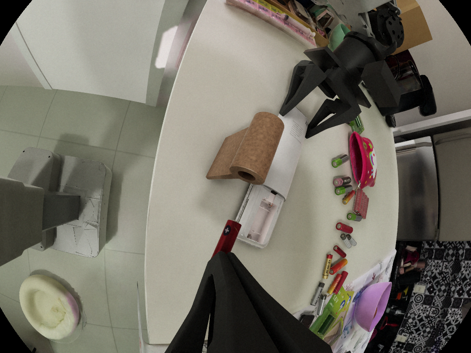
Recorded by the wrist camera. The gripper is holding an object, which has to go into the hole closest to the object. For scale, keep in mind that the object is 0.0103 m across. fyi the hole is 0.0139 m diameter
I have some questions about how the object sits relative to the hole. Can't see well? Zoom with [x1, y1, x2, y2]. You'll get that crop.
[200, 160, 320, 280]
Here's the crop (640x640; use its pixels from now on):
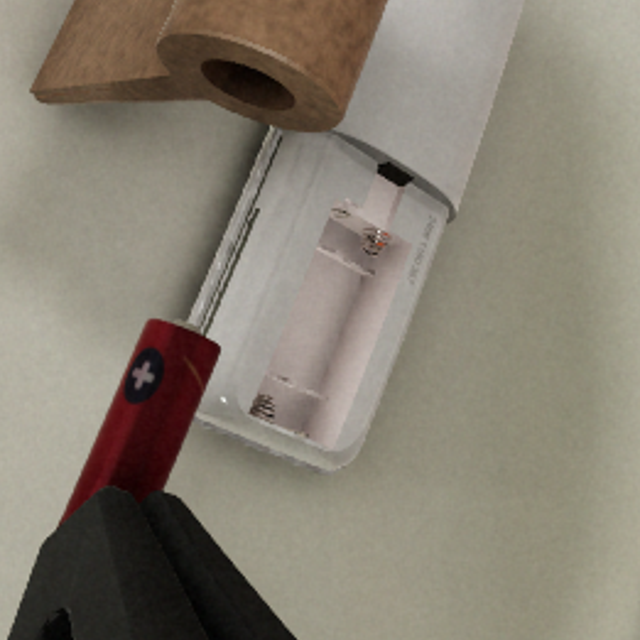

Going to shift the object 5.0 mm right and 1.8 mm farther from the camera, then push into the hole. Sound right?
Not yet. That move goes the wrong way. Move the object 5.0 mm left and 1.8 mm farther from the camera. Then push it straight in.
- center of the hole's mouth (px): [247, 85]
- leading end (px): [188, 323]
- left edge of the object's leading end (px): [151, 308]
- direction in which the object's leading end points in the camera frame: [0.38, -0.86, 0.33]
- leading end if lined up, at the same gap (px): [151, 309]
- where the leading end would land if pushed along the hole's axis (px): [284, 95]
